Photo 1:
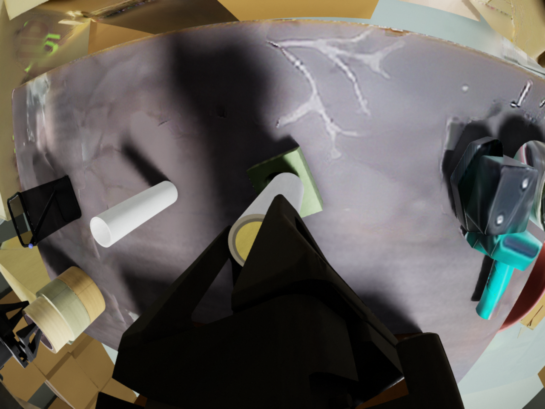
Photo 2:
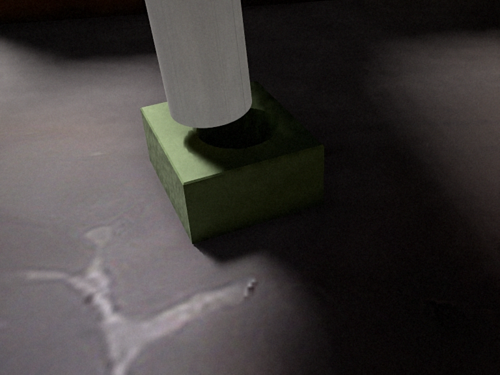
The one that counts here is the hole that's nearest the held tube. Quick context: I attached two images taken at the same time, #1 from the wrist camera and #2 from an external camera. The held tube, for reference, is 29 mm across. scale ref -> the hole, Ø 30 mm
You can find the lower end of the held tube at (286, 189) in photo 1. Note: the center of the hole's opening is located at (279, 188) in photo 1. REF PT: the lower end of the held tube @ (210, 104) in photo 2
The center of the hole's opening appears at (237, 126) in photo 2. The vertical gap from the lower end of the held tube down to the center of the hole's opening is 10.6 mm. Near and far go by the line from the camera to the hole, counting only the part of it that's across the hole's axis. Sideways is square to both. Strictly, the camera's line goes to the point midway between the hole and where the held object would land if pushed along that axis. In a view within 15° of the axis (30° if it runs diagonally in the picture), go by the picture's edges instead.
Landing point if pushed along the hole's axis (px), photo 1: (288, 186)
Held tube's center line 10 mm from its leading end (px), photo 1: (285, 192)
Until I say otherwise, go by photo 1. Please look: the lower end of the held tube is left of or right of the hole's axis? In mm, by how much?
6.3 mm right
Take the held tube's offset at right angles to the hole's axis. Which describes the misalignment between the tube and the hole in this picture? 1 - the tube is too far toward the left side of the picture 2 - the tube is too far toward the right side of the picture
2
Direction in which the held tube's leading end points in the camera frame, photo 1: [0.16, -0.28, 0.95]
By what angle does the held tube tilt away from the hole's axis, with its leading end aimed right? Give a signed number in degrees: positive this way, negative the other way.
0.0
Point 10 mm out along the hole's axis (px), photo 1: (277, 191)
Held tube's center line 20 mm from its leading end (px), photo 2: (201, 52)
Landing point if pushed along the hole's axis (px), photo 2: (213, 131)
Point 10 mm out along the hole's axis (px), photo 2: (235, 102)
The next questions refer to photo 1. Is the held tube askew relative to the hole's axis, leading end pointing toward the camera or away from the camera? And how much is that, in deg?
4.5 degrees away
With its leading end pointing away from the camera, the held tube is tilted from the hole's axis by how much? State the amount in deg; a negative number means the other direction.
4.5
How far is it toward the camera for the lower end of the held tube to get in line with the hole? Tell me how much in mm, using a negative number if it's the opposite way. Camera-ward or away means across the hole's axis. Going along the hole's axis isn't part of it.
-6.3
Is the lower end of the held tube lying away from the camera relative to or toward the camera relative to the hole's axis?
Toward
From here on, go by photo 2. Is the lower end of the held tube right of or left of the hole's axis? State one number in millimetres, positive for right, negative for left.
-8.7
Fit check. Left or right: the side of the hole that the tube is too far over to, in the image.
Left
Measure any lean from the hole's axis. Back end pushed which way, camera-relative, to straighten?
Away from the camera.
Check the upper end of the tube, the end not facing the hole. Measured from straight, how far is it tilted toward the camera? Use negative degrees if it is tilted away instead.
3.6°
